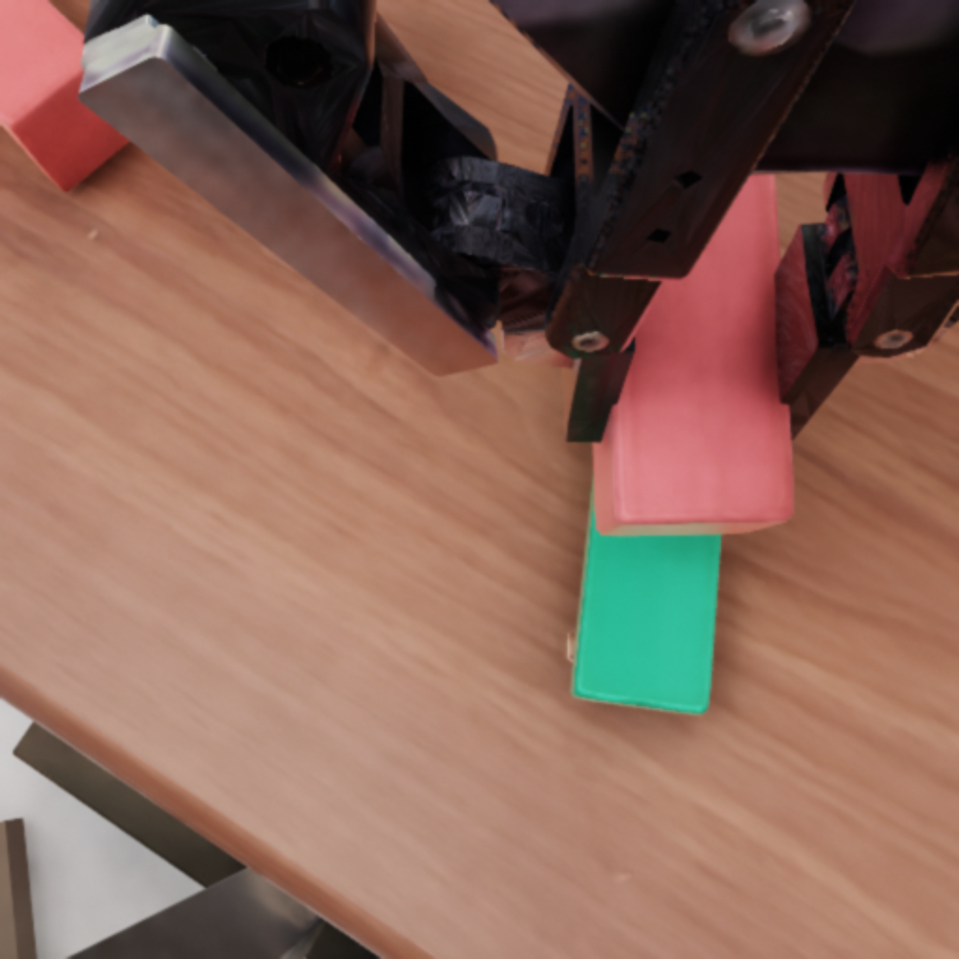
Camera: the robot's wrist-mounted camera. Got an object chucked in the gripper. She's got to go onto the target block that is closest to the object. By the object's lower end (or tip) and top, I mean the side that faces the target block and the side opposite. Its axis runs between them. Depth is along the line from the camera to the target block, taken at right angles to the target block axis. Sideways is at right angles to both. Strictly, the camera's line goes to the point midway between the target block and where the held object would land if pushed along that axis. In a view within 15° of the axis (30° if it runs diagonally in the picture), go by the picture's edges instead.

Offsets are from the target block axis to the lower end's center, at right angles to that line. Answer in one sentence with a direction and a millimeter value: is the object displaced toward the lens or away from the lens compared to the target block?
It is displaced 13 mm away from the lens.
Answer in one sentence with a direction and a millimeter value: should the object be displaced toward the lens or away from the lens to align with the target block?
It should be displaced 13 mm toward the lens.
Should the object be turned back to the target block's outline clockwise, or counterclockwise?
clockwise
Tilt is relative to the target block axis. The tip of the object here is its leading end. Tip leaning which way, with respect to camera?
Away from the camera.
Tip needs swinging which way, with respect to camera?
Toward the camera.
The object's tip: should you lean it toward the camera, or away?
toward
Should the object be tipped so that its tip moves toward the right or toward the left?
Its tip should move toward the right.
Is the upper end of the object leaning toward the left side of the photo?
No
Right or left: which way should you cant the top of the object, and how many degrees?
Left, 5 degrees
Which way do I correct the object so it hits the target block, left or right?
right
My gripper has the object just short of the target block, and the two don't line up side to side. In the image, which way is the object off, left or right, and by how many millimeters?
Left, 9 mm
